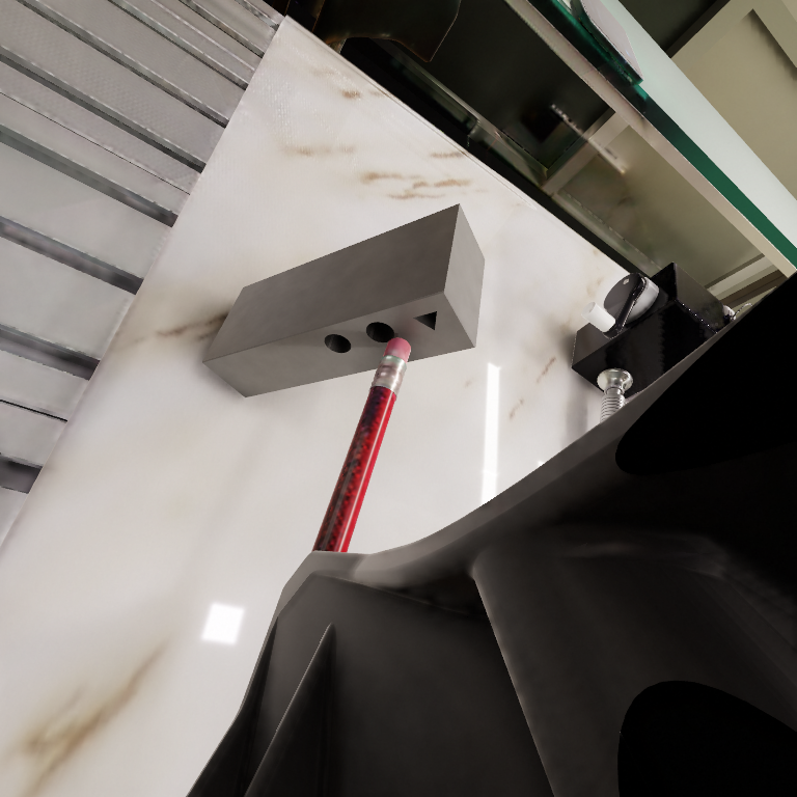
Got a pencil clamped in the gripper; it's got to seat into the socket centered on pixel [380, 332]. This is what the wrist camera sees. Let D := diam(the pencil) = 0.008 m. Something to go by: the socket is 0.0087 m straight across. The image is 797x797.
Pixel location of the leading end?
(400, 344)
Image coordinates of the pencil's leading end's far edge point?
(397, 351)
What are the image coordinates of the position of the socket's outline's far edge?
(378, 341)
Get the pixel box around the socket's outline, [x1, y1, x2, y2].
[366, 322, 394, 342]
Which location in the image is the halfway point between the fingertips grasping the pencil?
(320, 576)
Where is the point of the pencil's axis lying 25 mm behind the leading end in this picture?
(377, 411)
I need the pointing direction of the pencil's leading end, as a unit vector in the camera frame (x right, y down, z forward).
[0.25, -0.79, 0.57]
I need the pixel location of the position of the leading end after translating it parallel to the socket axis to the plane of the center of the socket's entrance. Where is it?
(401, 338)
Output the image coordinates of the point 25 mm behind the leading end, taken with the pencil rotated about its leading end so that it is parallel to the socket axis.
(383, 413)
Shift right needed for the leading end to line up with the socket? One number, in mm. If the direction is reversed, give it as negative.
-6.6
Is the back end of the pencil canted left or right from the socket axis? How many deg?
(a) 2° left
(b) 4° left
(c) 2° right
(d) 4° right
b
